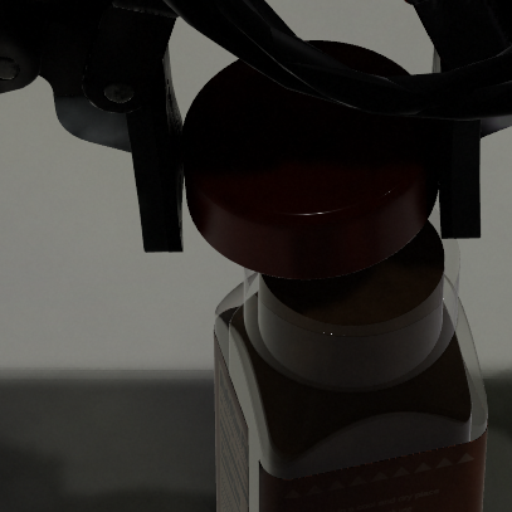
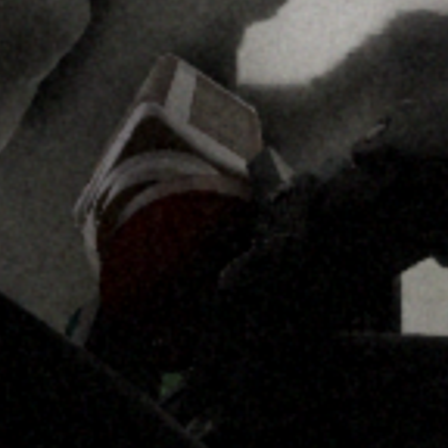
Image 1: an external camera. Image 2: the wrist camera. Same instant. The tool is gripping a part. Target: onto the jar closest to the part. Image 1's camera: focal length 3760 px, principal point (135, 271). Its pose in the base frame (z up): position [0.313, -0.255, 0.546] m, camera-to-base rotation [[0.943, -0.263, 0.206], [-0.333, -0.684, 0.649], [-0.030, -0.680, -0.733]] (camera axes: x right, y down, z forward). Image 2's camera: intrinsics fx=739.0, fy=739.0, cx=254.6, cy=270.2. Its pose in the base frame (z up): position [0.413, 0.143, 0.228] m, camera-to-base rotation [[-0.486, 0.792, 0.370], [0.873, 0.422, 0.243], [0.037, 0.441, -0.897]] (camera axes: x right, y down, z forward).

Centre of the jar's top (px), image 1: (351, 256)
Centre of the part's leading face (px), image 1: (312, 185)
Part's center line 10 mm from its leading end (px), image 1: (309, 146)
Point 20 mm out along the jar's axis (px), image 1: (353, 176)
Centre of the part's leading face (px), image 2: (200, 264)
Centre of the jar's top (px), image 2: (161, 243)
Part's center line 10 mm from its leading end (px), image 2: (200, 281)
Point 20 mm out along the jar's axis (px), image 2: (154, 280)
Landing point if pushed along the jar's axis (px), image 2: (202, 246)
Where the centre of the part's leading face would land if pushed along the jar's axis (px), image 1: (312, 227)
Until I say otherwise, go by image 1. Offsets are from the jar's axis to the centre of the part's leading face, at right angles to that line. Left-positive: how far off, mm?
7.1 mm
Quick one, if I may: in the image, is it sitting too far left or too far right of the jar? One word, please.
left
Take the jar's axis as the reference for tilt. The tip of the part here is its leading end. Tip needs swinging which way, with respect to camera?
Toward the camera.
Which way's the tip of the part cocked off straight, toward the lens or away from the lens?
Away
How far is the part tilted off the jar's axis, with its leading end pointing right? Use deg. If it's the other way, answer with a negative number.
3
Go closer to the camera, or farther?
Closer.
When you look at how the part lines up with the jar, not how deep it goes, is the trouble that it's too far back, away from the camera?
Yes
